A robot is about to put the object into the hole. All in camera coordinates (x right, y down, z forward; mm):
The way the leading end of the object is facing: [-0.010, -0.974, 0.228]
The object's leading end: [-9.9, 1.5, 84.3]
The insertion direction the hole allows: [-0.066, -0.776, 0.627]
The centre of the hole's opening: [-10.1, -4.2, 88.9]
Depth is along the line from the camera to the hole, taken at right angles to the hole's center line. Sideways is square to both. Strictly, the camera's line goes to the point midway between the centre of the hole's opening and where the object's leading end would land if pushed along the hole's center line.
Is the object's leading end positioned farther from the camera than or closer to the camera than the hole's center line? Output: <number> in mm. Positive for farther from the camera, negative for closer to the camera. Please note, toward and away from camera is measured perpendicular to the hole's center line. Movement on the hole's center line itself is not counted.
0
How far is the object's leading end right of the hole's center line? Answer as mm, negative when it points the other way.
0
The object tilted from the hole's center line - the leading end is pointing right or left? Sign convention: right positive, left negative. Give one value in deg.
0
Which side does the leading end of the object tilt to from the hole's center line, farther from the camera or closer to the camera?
Closer
